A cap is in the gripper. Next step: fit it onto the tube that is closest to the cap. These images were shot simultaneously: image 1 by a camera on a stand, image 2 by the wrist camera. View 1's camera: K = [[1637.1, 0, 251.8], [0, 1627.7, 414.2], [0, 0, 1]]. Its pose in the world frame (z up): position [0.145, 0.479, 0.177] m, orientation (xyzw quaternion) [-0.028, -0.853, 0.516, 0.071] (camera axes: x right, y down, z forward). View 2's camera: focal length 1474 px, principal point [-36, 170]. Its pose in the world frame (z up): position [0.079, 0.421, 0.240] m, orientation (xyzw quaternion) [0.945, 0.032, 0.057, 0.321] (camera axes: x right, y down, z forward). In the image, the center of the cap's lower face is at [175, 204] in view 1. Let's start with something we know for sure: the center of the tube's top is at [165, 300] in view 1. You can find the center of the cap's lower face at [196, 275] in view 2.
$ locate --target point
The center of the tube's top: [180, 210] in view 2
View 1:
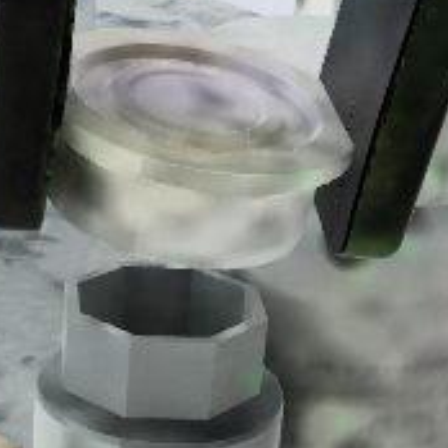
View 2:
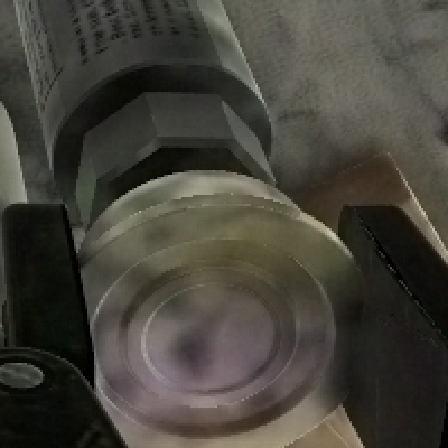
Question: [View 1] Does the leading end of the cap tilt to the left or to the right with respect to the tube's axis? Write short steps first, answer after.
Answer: Leading end at [175, 204]
10 mm back along its center line: [192, 120]
If it were straight, that would be at [181, 115]
The difference has a component of 11.1 px to the right
At about 9.46 px/mm, that's 11.1 / 9.46 = 1.2 mm
Its back end leans asin(1.2 / 10) = 7° that way, so its leading end points to the left
=> Left
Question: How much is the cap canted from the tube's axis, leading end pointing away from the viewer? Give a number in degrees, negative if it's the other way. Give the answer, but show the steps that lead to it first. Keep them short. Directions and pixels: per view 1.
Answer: Leading end at [175, 204]
10 mm back along its center line: [192, 120]
If it were straight, that would be at [181, 115]
The difference has a component of 3.0 px toward the viewer
At about 2.81 px/mm, that's 3.0 / 2.81 = 1.1 mm
Its back end leans asin(1.1 / 10) = 6° that way, so its leading end points away from the viewer
=> 6
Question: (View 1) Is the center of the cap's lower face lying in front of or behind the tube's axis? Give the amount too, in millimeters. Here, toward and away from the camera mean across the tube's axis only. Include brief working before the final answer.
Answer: View 1: leading end at [175, 204], tube at [165, 300]
View 2: leading end at [196, 275], tube at [180, 210]
Let g be the gap along the axis, d the offset away from view 1's camera, and s the offset to the right in view 1
s ≈ 0.3 mm
In view 1 it looks 10.5 mm out along the axis: 0.92 g + 0.4 d = 10.5
In view 2 it looks -0.6 mm across the axis (right is positive): -0.5 d - 0.87 s = -0.6
Solving: g = 11.1 mm, d = 0.7 mm
=> 0.7 mm behind
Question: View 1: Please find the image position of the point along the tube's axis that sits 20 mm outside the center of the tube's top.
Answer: [177, 128]
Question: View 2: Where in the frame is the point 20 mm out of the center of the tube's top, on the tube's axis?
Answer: [216, 324]
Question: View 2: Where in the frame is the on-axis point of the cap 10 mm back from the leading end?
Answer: [207, 327]
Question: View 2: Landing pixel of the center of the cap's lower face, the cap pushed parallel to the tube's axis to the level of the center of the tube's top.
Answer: [176, 213]
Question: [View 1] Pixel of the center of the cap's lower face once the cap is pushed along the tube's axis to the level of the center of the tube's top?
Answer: [168, 298]
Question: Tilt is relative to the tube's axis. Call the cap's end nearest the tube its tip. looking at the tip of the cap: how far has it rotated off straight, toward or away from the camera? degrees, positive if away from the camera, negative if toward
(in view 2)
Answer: +9°
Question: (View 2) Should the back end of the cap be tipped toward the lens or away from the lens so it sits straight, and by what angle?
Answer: Away from the lens, 9°
